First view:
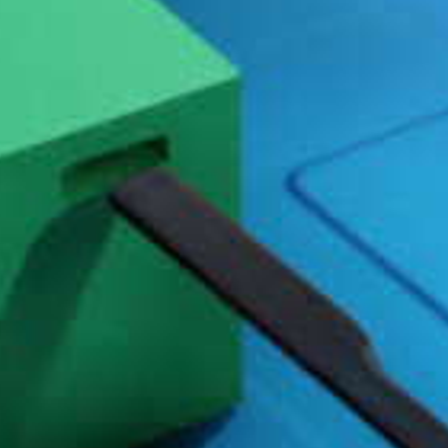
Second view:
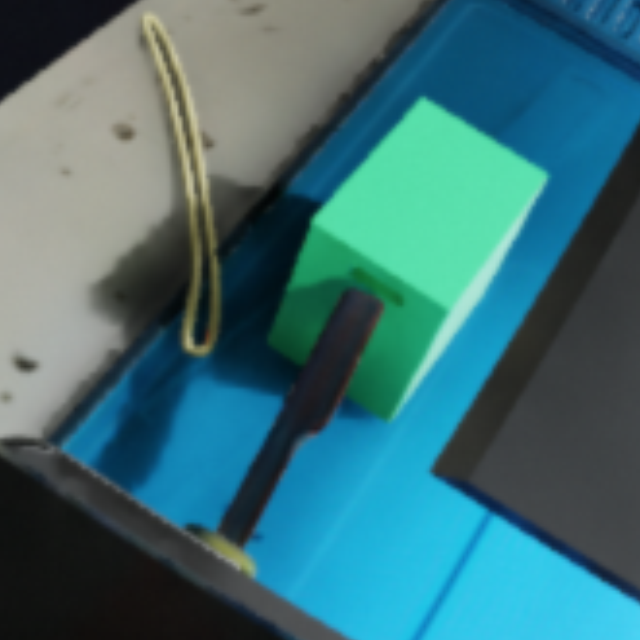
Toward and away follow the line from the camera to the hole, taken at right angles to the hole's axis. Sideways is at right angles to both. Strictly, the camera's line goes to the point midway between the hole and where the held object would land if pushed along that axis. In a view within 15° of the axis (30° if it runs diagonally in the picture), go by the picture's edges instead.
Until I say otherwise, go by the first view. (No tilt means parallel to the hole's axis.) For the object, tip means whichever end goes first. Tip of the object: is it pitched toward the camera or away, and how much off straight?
Toward, 10°

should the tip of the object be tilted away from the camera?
yes

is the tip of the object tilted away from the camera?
no

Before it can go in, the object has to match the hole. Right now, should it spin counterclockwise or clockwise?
counterclockwise

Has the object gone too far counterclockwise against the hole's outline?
No
